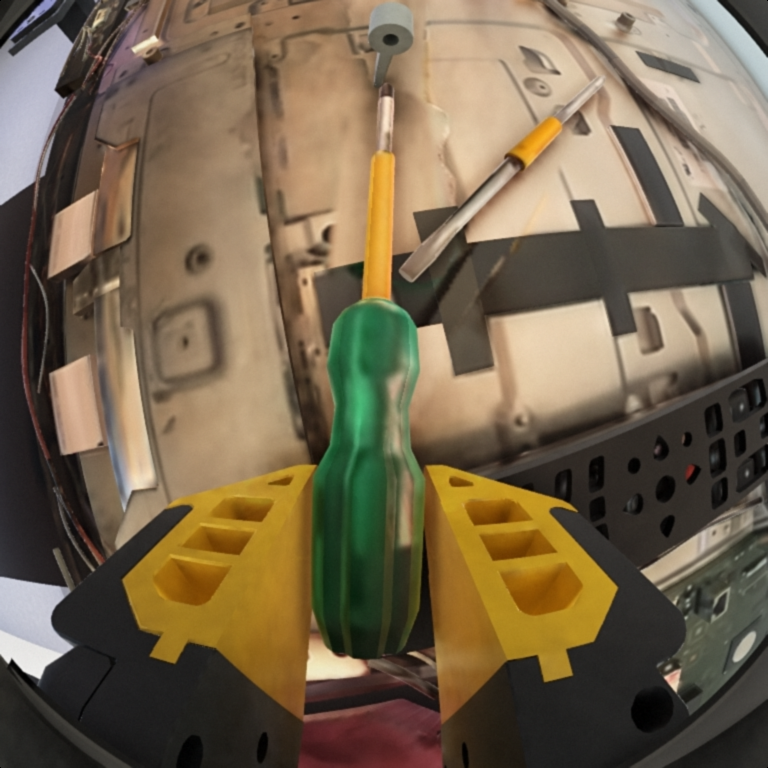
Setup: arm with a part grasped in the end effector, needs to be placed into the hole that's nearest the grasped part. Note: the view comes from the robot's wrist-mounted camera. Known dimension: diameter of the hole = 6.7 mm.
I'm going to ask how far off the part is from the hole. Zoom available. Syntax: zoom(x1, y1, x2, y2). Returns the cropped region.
zoom(330, 10, 480, 160)
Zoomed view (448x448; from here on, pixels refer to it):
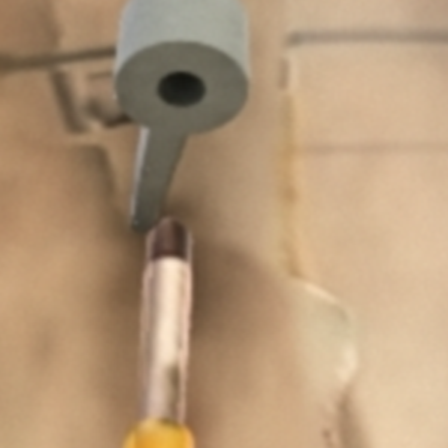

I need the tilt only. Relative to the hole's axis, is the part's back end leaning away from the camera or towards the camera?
Towards

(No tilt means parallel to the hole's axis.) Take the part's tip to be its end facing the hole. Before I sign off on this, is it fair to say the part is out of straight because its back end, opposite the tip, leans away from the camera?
No

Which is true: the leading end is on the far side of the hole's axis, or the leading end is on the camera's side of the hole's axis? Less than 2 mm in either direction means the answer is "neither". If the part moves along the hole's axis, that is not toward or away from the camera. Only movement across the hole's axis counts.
Far side

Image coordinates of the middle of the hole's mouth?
x=181, y=89

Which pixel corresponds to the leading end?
x=170, y=222

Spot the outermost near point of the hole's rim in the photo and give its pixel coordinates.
x=182, y=71

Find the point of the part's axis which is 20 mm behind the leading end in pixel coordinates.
x=166, y=299

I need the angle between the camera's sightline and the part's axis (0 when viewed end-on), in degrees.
32

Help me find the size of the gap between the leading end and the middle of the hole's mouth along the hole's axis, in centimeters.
1.7

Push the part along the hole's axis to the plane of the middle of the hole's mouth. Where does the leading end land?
x=174, y=150

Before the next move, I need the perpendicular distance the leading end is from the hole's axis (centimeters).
1.2
